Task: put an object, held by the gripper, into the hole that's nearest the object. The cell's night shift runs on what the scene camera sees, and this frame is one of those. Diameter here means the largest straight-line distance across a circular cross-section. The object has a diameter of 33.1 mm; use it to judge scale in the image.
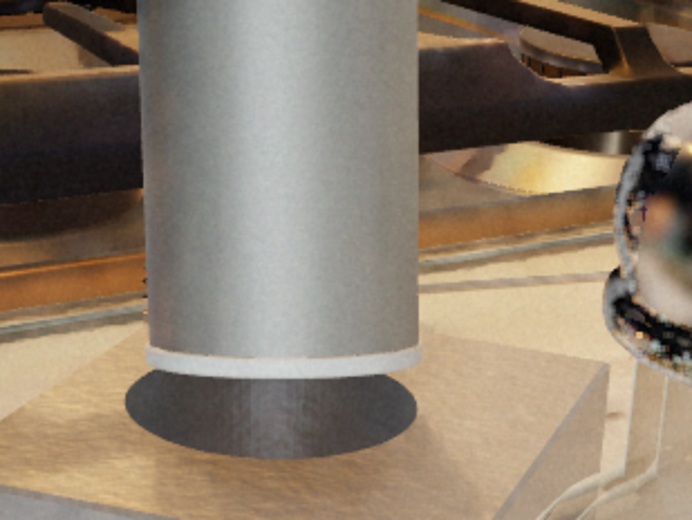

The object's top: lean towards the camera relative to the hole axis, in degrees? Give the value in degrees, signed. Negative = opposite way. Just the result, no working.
-14

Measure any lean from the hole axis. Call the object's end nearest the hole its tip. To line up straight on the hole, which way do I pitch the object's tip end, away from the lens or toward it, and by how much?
Away from the lens, 14°

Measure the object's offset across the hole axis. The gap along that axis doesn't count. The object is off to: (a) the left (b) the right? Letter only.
b

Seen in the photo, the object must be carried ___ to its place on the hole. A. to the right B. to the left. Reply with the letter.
B

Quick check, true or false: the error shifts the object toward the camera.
True

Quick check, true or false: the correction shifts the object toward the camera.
False

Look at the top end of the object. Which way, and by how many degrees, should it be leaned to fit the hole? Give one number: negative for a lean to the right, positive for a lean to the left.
-2°

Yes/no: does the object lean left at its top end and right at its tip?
yes

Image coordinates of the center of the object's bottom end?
(285, 361)

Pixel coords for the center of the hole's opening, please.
(273, 401)

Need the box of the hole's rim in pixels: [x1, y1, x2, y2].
[125, 351, 417, 459]

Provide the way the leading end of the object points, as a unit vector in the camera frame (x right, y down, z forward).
[-0.02, 0.98, 0.22]

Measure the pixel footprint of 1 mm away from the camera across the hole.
3.0

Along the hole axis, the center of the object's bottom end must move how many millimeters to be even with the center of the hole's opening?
6.3 mm

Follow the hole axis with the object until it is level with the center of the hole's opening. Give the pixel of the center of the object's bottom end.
(285, 409)

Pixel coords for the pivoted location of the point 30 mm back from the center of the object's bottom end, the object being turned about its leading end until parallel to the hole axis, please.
(289, 114)
